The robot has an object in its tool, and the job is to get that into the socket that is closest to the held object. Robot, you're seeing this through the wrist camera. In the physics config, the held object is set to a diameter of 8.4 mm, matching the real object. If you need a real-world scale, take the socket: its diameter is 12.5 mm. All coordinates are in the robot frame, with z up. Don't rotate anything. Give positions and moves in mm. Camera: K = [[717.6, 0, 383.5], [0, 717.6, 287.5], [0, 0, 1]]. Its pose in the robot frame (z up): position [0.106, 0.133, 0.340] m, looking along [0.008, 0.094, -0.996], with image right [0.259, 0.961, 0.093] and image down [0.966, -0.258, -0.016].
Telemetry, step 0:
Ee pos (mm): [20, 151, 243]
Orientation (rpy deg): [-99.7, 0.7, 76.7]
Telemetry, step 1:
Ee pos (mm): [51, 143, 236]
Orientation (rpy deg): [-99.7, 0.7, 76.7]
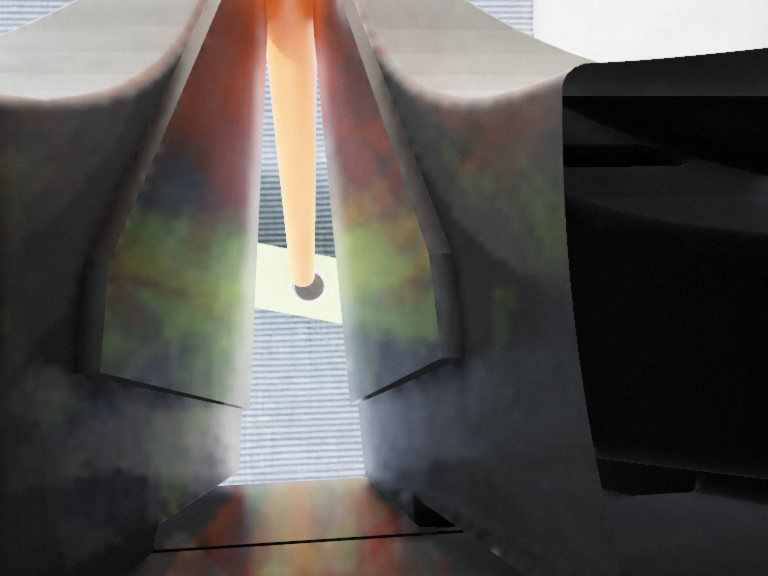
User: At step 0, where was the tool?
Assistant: [20, 151, 243]
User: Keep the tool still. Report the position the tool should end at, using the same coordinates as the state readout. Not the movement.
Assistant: [51, 143, 236]
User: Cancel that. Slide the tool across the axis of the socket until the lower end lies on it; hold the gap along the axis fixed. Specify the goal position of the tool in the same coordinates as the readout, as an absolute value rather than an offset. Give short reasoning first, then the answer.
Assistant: Now at [51, 143, 236]
Move by [3, 1, 0]
x: 51 + 3 = 54
y: 143 + 1 = 144
z: 236 + 0 = 236
So: [54, 144, 236]
